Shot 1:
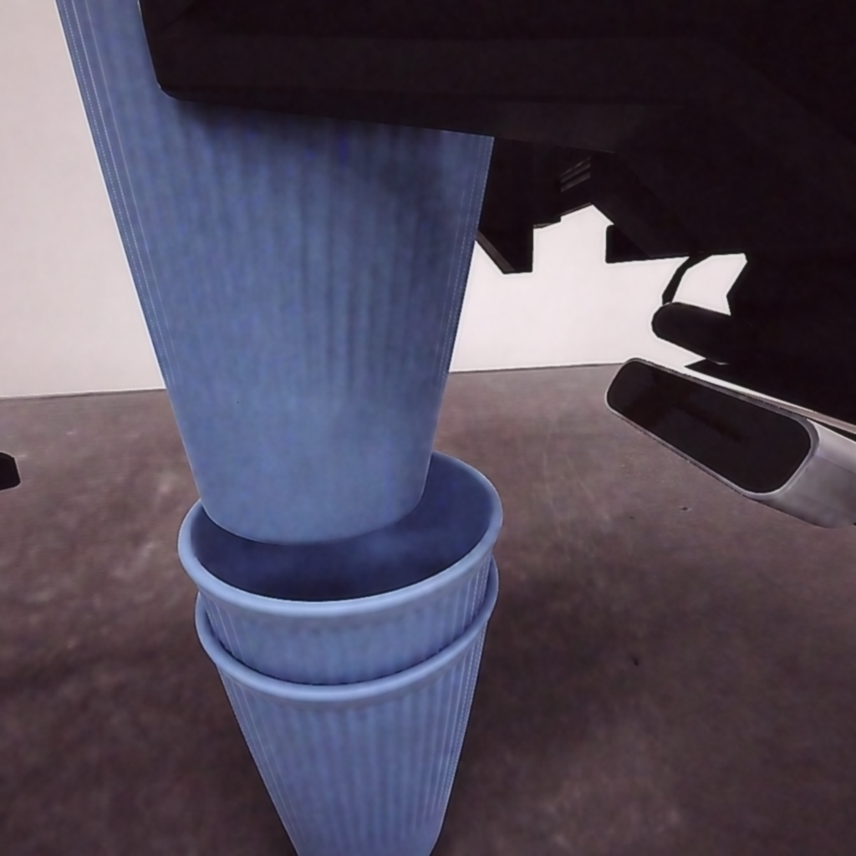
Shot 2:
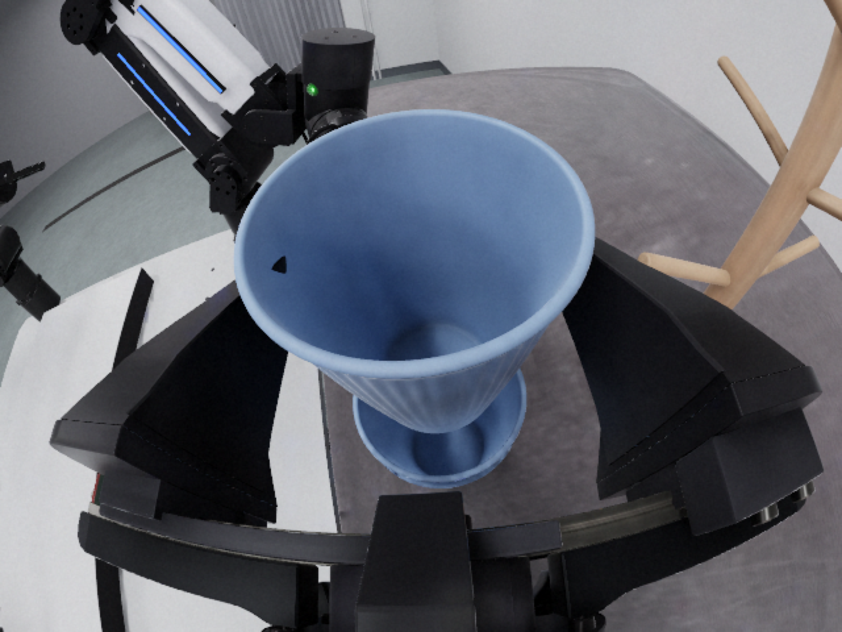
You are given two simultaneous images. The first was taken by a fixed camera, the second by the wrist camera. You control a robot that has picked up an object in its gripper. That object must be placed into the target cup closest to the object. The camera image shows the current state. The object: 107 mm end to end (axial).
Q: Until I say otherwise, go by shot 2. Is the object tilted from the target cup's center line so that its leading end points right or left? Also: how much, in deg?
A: 0 deg
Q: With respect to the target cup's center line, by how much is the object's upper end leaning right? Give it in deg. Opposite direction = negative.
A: 0
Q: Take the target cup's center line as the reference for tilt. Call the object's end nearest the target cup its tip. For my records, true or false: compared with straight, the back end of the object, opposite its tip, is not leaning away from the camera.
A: True
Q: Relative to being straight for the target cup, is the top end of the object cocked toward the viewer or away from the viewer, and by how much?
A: Toward the viewer, 3°
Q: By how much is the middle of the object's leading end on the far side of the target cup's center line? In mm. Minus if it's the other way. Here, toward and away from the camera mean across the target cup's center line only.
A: 7.6
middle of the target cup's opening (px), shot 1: (349, 498)
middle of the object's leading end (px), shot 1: (319, 486)
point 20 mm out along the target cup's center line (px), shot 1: (344, 429)
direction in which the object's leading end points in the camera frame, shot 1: [-0.06, 0.94, 0.33]
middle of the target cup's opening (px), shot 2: (438, 393)
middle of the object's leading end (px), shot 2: (436, 375)
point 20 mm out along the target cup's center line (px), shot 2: (435, 376)
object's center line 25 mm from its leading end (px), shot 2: (432, 353)
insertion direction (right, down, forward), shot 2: [0.11, 0.55, 0.83]
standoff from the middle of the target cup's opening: 4.2 mm
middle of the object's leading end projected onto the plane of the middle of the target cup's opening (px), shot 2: (436, 379)
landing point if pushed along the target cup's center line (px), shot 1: (320, 500)
